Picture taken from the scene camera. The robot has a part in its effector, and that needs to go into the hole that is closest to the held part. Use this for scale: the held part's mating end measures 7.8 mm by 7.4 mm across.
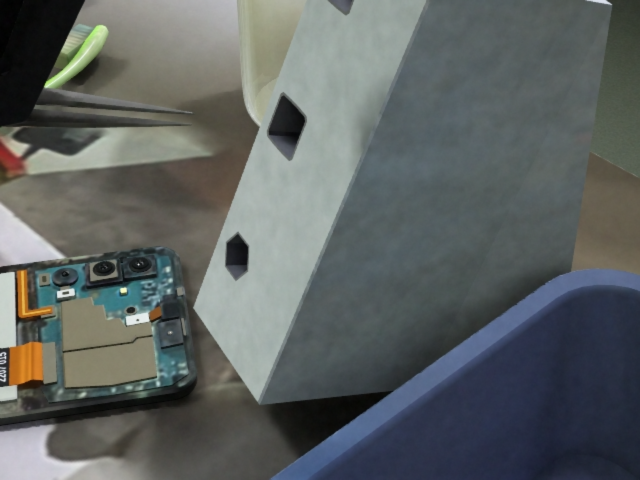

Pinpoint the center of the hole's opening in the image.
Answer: (286, 126)
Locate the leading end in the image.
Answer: (192, 119)
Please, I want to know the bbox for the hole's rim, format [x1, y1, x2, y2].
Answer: [267, 93, 306, 160]
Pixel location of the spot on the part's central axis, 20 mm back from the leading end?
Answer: (123, 113)
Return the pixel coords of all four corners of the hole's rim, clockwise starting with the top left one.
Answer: (282, 93), (306, 118), (290, 160), (267, 134)
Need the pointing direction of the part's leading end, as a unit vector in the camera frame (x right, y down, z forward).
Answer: [0.77, 0.00, 0.63]
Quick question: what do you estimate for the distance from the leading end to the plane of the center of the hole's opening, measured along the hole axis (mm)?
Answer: 31 mm
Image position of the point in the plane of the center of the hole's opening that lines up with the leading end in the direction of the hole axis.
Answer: (291, 125)
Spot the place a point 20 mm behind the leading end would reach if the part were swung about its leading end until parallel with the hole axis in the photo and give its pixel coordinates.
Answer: (121, 114)
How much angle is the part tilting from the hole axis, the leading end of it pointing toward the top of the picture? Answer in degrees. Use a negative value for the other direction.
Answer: -1
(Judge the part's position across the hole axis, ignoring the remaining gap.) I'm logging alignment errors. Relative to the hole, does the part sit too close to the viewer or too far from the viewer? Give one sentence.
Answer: It sits too close to the viewer.
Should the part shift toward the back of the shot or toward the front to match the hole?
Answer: Toward the back
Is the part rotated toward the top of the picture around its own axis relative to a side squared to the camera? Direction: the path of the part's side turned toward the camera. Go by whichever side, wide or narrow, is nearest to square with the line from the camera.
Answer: no
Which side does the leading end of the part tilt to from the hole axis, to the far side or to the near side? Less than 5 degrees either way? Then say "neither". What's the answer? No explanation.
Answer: neither
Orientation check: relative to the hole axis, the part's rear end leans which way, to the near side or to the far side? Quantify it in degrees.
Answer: near side, 3 degrees
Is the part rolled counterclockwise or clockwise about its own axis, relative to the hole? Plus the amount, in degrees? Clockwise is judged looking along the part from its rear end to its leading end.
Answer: counterclockwise, 5 degrees
